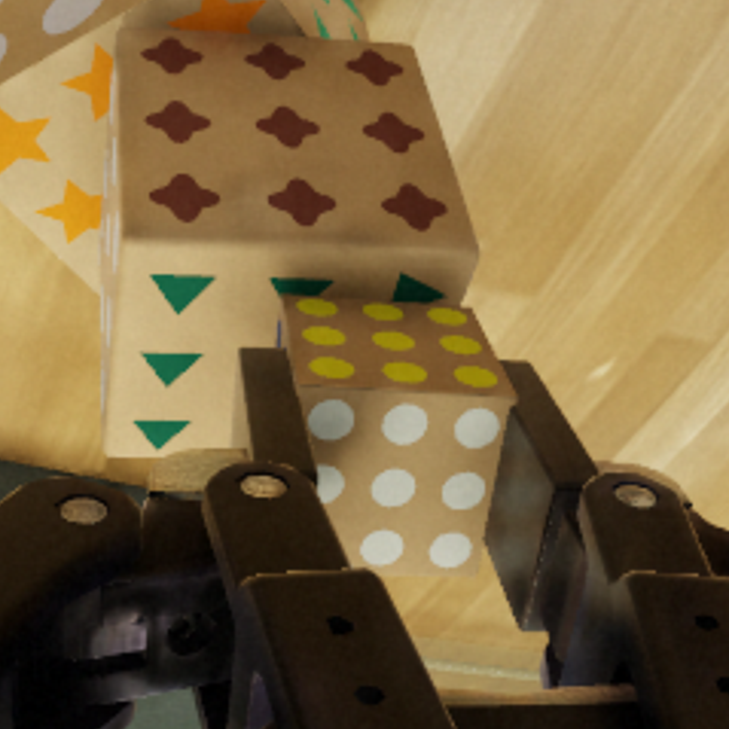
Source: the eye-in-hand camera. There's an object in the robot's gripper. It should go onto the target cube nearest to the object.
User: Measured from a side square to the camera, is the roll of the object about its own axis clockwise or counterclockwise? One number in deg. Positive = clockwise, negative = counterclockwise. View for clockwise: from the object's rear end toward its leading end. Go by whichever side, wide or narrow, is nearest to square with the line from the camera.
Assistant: 22
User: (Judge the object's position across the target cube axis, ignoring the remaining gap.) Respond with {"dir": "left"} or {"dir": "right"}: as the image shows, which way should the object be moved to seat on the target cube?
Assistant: {"dir": "left"}
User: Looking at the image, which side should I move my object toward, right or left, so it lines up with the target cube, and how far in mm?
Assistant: Left, 12.6 mm
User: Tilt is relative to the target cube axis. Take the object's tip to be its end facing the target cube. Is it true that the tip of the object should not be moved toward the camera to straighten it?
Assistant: No
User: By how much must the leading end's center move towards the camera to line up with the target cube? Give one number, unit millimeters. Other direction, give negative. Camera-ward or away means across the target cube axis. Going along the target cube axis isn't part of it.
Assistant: -1.5
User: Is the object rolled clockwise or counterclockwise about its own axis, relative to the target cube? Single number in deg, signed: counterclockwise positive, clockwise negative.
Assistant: 1
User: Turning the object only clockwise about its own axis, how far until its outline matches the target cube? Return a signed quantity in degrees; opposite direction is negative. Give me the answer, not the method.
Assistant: 1
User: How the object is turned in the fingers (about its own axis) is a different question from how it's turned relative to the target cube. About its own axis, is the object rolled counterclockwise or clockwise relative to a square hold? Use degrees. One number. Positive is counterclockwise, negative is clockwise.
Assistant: -1
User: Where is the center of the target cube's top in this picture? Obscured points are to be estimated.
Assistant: (279, 367)
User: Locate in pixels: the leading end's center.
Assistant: (364, 386)
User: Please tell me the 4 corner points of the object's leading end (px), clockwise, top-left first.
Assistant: (280, 292), (471, 305), (440, 472), (259, 462)
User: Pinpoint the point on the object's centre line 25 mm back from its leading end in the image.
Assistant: (388, 470)
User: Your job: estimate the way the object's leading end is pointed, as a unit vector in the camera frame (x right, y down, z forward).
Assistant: [0.01, -0.39, 0.92]
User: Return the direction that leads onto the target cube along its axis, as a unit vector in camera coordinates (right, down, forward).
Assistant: [-0.05, -0.74, 0.68]
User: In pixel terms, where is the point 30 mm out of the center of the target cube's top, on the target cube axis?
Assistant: (300, 527)
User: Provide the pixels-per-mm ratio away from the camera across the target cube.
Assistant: 3.9
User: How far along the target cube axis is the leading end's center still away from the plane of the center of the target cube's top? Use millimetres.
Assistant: 7.6 mm
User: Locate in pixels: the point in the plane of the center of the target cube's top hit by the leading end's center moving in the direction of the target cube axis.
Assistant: (356, 348)
